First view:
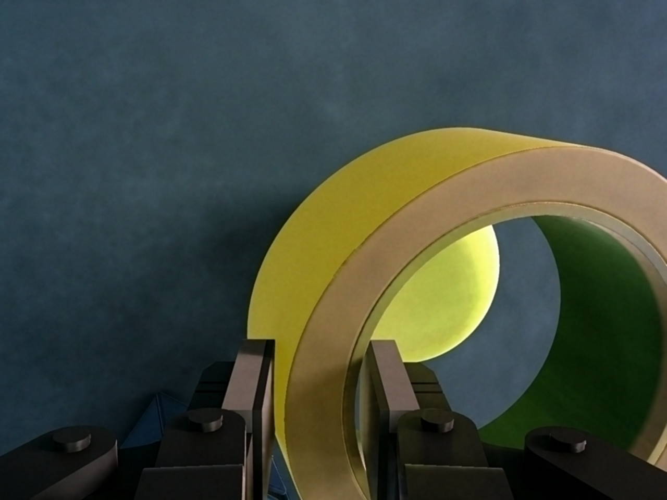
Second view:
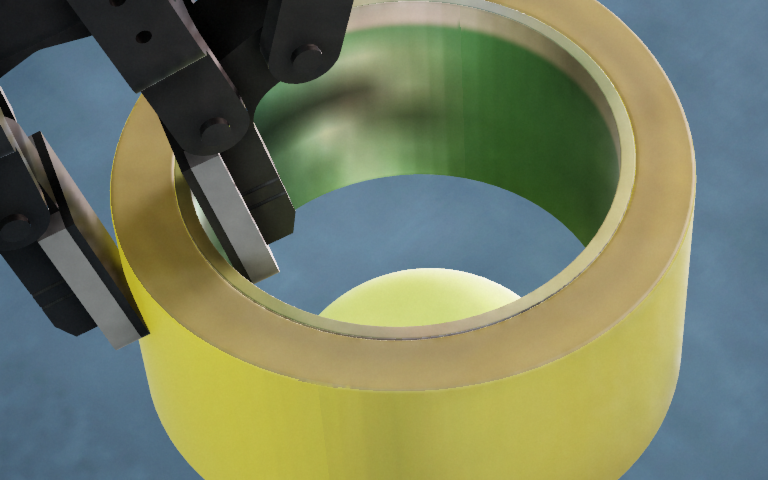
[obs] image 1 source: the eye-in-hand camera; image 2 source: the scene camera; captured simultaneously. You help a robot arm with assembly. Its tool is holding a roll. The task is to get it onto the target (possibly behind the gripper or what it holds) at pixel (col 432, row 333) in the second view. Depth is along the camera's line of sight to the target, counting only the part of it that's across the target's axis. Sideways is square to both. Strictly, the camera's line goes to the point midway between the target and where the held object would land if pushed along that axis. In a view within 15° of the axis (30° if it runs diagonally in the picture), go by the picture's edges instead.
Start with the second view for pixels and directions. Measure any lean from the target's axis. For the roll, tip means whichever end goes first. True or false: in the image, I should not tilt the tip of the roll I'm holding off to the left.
False
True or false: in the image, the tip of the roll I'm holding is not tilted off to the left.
True
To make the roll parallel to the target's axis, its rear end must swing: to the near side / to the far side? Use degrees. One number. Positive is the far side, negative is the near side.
0
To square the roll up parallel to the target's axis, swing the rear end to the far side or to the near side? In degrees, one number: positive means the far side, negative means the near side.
0
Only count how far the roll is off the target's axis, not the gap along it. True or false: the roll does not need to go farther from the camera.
False
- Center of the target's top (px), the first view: (439, 293)
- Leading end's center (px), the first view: (437, 316)
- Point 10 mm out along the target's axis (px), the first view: (454, 304)
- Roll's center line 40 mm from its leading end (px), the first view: (506, 372)
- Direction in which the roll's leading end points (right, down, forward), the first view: [-0.25, -0.23, 0.94]
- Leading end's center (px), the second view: (414, 322)
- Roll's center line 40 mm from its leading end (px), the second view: (405, 186)
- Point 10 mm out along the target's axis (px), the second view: (433, 302)
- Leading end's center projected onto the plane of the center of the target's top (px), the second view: (414, 352)
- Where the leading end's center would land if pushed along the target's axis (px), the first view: (422, 305)
